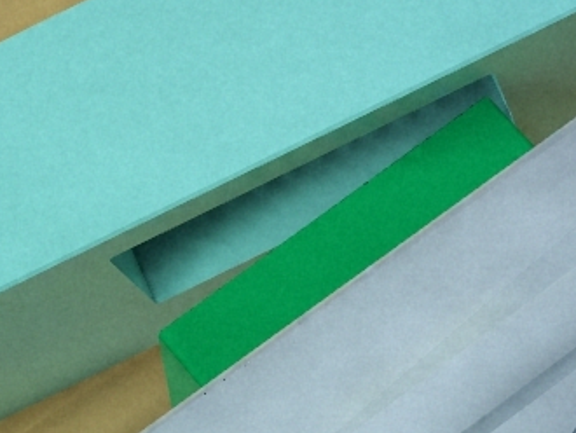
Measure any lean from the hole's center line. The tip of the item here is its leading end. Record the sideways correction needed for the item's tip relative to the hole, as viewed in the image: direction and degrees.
Right, 15°

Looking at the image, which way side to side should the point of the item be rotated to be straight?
Right

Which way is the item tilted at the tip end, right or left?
Left

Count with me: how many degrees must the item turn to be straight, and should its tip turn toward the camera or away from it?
5 degrees, toward the camera.

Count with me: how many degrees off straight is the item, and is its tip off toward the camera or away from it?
5 degrees, away from the camera.

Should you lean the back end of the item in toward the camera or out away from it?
away

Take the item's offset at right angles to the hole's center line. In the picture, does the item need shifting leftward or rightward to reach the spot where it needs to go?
It needs shifting rightward.

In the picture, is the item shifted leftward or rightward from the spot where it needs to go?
It's shifted leftward.

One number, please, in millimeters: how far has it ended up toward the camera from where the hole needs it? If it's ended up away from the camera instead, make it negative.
+3.7 mm

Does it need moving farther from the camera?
Yes.

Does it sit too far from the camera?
No.

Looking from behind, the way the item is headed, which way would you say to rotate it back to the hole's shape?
Counterclockwise.

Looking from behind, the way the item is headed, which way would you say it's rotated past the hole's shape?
Clockwise.

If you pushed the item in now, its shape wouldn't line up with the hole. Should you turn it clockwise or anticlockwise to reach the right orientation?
Turn it anticlockwise.
